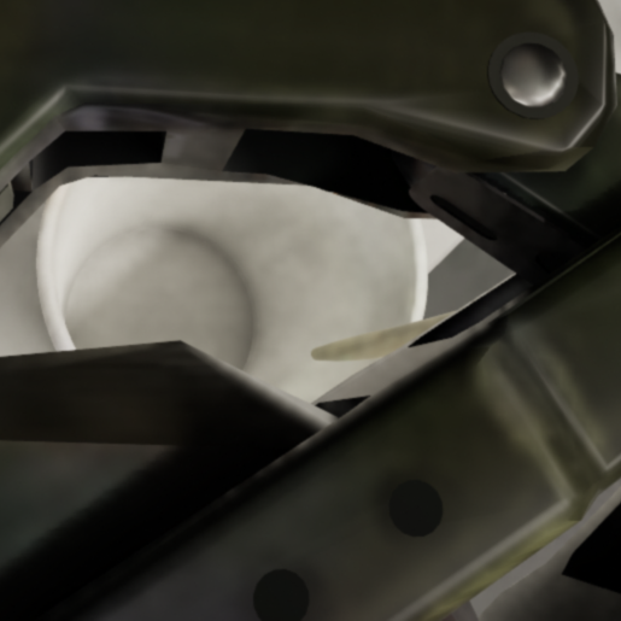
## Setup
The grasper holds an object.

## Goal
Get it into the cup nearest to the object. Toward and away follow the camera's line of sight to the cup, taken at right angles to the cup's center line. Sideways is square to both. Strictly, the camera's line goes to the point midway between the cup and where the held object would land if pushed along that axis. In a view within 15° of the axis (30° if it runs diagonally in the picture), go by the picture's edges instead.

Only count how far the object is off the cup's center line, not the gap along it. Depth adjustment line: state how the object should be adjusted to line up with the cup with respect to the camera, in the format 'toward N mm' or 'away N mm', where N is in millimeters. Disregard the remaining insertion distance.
toward 4.5 mm
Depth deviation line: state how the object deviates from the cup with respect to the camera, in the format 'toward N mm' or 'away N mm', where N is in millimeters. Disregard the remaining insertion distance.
away 4.5 mm
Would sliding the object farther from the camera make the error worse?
Yes
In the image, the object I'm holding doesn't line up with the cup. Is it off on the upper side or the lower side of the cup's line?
lower
